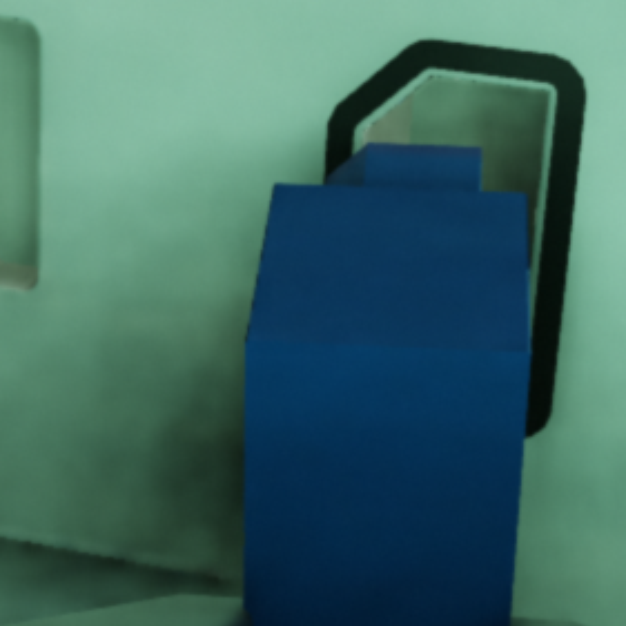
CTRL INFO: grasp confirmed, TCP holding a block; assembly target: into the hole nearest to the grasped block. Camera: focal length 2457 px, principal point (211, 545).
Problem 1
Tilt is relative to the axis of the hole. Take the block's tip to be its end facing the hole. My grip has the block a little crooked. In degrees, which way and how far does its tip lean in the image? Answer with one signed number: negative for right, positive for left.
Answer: 13°
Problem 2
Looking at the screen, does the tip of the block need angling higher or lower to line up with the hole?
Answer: Lower
